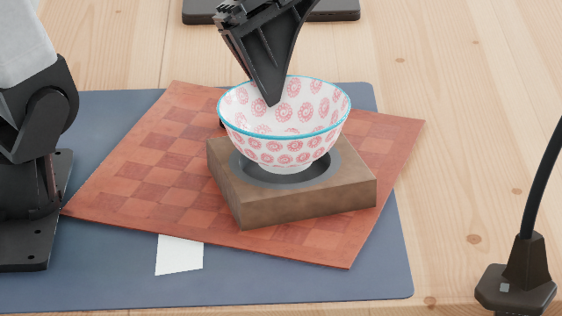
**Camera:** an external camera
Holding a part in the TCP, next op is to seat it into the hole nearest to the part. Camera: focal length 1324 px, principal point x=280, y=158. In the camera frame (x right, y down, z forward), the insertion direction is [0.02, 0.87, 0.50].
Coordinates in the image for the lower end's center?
x=285, y=160
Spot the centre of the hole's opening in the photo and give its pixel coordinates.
x=284, y=160
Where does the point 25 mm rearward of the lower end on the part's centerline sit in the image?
x=284, y=137
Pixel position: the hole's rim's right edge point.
x=330, y=159
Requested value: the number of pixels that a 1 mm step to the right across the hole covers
1.1
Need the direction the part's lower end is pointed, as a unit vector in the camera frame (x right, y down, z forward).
[0.03, 0.87, 0.50]
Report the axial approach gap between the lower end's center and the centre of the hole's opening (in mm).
0.3
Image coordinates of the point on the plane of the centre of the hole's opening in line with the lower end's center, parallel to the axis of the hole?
x=285, y=161
